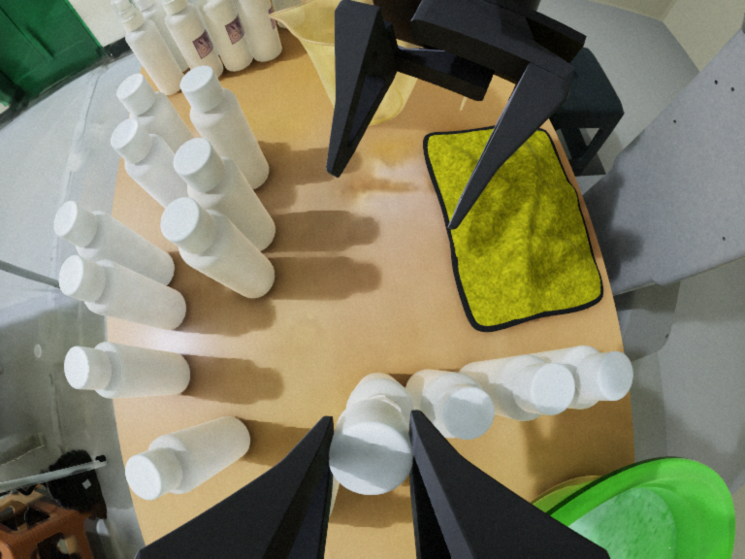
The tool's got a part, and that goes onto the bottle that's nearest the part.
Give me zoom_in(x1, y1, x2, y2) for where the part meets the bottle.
zoom_in(300, 380, 420, 500)
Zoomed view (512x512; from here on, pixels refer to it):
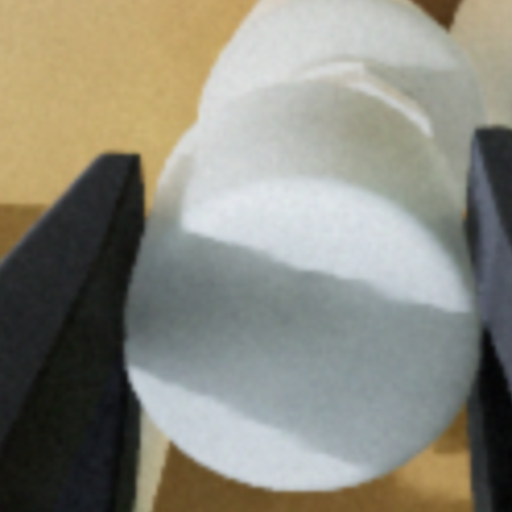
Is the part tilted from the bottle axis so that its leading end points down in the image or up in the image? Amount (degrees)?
11° up
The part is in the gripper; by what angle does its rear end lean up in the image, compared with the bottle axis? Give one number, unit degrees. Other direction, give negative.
-11
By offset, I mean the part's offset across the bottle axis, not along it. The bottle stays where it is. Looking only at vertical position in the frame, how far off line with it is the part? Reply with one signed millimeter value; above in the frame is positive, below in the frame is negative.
+2 mm
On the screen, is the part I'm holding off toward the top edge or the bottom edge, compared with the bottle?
top
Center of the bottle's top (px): (348, 174)
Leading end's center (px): (306, 224)
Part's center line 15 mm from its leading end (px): (303, 301)
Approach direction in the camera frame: [0.00, 0.23, 0.97]
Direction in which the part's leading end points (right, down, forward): [0.01, 0.04, 1.00]
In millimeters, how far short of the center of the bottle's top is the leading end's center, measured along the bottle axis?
Can't tell exactly when looking along the axis: probably 29 to 47 mm. A look from the side would help.
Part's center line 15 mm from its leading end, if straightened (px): (305, 265)
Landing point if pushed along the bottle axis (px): (308, 157)
